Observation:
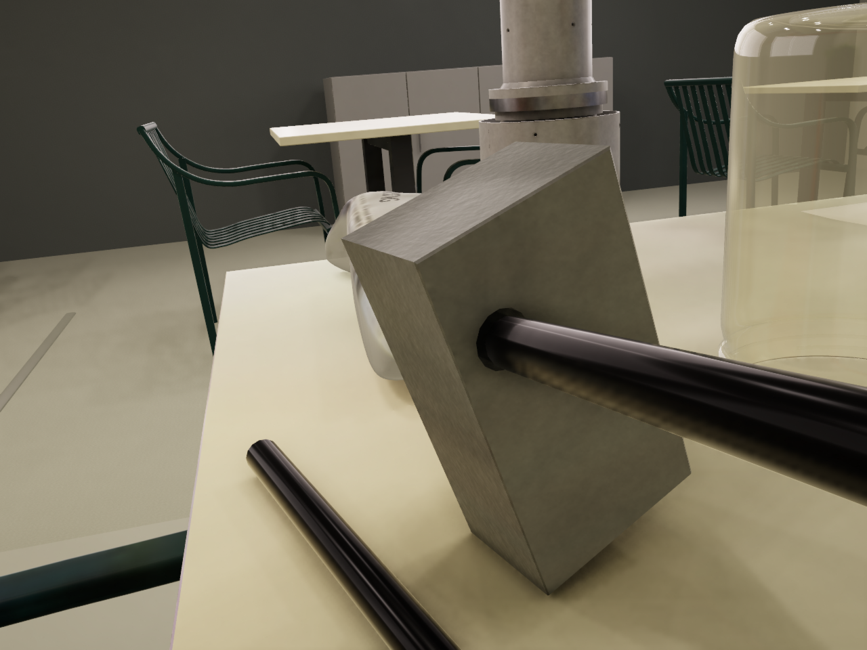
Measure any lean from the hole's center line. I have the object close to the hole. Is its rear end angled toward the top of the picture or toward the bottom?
Top

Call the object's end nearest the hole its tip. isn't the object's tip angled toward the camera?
no

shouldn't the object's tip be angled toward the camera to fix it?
yes

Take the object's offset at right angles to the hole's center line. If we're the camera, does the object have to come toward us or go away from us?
toward us

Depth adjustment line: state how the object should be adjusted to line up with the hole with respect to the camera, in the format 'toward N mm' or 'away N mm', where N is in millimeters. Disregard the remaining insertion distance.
toward 0.7 mm
